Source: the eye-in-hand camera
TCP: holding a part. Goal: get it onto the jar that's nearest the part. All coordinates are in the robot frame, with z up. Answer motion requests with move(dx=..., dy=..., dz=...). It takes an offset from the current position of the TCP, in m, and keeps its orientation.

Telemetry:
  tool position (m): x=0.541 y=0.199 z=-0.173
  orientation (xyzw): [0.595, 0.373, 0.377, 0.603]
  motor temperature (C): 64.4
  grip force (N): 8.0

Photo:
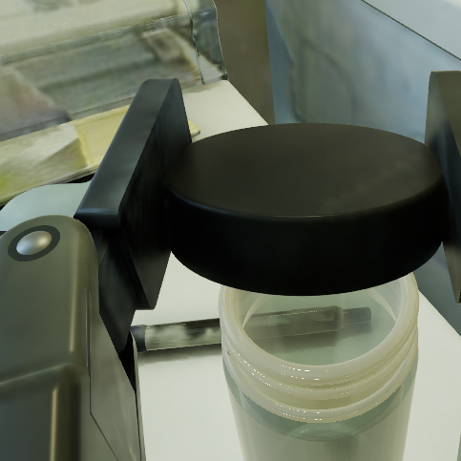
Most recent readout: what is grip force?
8.0 N
